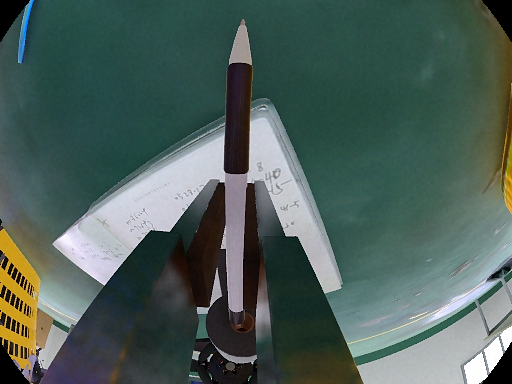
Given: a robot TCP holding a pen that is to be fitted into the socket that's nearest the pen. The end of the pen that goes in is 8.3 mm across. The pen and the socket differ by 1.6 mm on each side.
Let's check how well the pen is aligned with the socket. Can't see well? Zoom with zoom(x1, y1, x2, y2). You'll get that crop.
zoom(190, 260, 290, 360)
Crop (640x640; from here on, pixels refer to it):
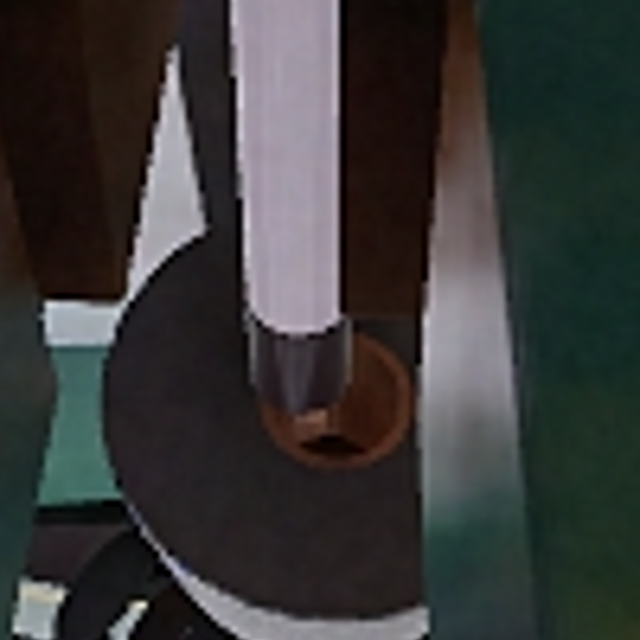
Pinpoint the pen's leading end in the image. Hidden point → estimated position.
(301, 384)
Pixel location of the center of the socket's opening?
(336, 399)
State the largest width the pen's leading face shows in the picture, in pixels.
96 px
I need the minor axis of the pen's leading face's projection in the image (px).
72 px
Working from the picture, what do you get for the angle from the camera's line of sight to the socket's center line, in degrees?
15.2°
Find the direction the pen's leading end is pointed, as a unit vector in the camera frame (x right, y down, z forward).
[-0.04, 0.96, 0.29]
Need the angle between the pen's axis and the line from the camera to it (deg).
37.1°
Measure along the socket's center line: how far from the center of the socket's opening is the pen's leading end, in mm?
7.0 mm
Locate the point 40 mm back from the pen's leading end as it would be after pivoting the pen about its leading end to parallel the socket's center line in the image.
(300, 206)
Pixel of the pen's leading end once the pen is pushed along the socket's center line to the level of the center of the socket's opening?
(301, 404)
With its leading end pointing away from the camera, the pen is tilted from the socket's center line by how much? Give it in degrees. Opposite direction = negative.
-21.2
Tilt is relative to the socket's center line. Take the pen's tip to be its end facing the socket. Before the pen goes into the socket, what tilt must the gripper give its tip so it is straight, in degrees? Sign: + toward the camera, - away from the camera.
-21.2°
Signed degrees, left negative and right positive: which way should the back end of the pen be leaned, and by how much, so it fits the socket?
+1.7°
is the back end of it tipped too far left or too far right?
left
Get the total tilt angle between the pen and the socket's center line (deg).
21.3°
